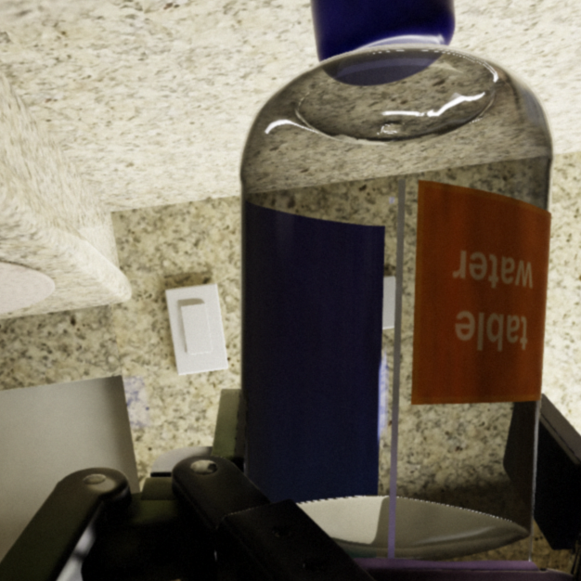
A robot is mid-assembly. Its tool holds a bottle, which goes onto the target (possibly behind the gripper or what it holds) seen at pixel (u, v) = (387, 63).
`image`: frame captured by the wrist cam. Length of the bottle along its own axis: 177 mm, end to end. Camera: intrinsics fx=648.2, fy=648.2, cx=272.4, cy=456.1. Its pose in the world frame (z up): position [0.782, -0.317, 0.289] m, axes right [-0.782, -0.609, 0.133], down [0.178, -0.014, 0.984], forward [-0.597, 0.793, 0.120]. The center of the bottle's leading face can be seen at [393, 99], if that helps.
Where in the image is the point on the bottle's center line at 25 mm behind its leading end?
[389, 214]
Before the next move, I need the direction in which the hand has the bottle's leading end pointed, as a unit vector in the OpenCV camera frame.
[0.01, -0.99, -0.13]
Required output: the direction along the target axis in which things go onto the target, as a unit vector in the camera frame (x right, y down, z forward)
[-0.13, -0.98, -0.12]
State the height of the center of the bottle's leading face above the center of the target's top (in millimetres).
8.0 mm
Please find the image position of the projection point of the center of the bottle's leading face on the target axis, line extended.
[391, 100]
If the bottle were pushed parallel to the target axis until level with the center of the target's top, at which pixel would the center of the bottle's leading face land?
[389, 62]
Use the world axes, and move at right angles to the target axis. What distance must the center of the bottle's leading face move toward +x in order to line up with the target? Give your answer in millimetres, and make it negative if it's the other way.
+0.2
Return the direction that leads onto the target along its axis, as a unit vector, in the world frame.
[0.00, 0.00, -1.00]
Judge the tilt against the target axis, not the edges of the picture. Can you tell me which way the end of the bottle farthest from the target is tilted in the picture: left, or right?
Left
